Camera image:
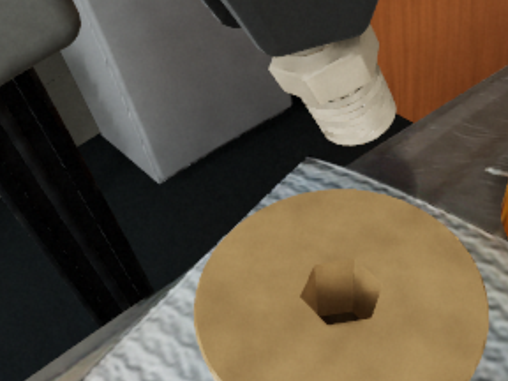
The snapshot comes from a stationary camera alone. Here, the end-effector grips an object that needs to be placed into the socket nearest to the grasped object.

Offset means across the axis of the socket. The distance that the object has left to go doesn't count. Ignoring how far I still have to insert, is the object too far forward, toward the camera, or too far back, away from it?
It's too far back.

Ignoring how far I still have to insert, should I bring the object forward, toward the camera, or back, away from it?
I should bring it forward.
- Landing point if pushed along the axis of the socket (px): (359, 251)
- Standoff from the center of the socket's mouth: 33.9 mm
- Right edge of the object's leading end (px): (397, 108)
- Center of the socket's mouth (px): (341, 290)

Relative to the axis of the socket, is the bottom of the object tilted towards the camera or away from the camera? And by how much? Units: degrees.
Away, 11°

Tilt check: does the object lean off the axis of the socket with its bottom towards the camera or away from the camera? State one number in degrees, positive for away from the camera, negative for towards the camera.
+11
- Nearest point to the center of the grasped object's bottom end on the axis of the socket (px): (338, 156)

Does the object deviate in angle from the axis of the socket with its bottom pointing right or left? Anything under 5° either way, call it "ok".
Right

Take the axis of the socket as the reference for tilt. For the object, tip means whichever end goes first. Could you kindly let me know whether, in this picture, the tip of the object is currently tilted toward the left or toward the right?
The tip is tilted toward the right.
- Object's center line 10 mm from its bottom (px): (335, 74)
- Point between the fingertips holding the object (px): (290, 30)
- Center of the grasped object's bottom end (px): (359, 117)
